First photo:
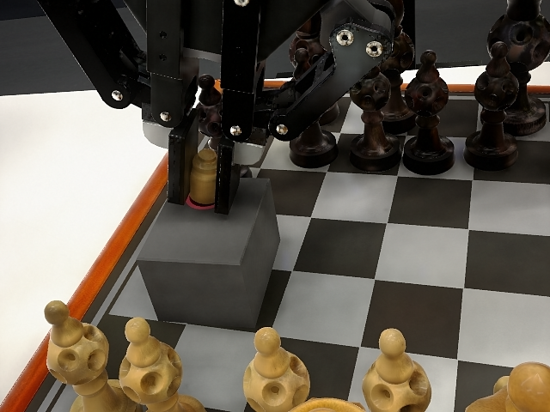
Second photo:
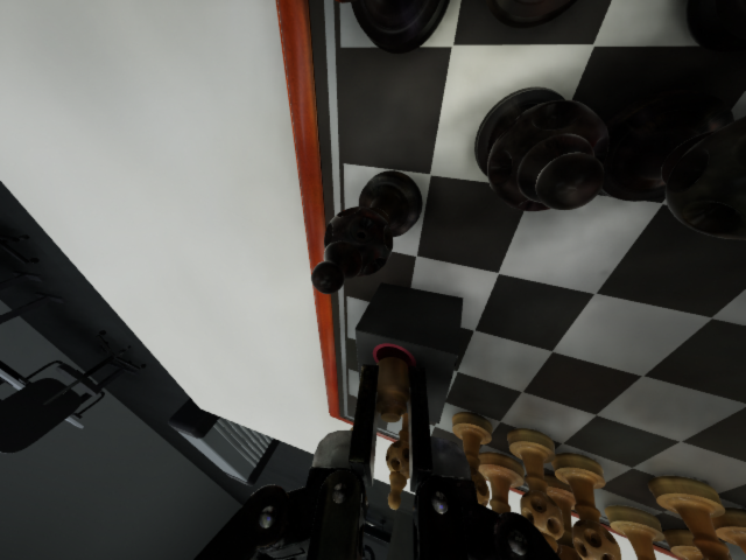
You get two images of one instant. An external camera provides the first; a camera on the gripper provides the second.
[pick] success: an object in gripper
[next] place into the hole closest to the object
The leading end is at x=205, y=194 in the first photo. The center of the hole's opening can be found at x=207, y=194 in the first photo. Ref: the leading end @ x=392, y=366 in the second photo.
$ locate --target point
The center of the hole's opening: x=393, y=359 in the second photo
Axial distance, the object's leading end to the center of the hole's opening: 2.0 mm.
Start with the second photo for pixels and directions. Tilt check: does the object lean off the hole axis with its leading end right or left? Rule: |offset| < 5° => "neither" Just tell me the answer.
left

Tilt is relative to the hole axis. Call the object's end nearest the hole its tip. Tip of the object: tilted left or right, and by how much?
Left by 14.3°

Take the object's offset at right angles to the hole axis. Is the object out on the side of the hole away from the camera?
Yes

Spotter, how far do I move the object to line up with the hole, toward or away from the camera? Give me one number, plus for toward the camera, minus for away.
+2.3 mm
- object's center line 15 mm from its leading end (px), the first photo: x=206, y=168
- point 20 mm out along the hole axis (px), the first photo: x=198, y=159
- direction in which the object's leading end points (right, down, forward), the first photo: [-0.11, 0.73, 0.67]
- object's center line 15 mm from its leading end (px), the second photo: x=391, y=397
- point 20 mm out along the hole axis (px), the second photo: x=380, y=399
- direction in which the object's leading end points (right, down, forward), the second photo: [0.09, -0.57, 0.81]
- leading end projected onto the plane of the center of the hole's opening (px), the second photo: x=393, y=362
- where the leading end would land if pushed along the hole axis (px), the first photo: x=205, y=197

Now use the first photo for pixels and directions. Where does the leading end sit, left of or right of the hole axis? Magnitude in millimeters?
1.1 mm left

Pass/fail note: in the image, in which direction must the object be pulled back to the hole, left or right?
Right
